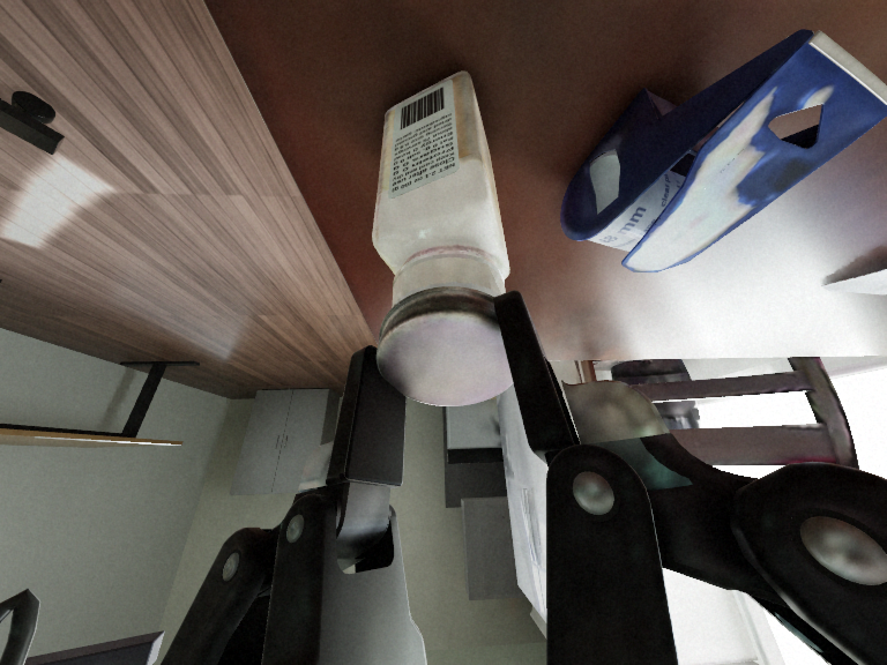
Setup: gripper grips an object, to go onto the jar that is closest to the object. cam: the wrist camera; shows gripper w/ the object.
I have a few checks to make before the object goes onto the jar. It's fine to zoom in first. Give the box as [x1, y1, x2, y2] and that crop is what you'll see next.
[320, 160, 570, 410]
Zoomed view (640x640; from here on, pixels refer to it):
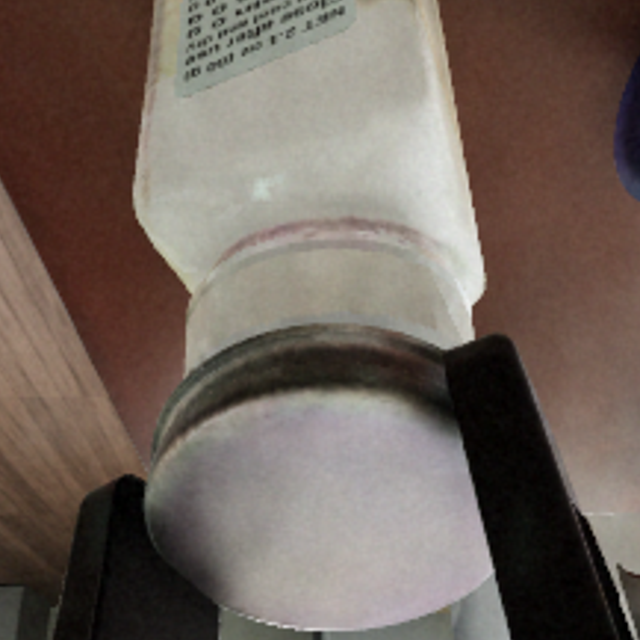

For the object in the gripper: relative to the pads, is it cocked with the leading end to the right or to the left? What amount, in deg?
0°

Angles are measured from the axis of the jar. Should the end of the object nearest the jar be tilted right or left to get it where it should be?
left

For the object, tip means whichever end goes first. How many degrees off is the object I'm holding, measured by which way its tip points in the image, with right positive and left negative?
2°

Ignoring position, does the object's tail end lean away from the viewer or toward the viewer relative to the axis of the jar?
toward

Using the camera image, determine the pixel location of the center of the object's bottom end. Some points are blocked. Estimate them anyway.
[331, 468]

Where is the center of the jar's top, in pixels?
[330, 400]

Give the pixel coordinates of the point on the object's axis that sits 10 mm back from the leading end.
[330, 532]

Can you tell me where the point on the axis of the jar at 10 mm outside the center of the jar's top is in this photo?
[334, 470]

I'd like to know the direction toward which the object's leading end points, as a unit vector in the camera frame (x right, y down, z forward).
[0.03, -0.70, 0.71]

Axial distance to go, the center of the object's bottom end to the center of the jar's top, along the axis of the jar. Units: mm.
9.9 mm

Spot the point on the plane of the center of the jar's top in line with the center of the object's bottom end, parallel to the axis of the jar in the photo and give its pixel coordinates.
[328, 399]

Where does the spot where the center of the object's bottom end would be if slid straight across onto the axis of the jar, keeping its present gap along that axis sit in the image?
[334, 469]

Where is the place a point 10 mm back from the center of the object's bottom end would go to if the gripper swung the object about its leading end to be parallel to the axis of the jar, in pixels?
[334, 546]
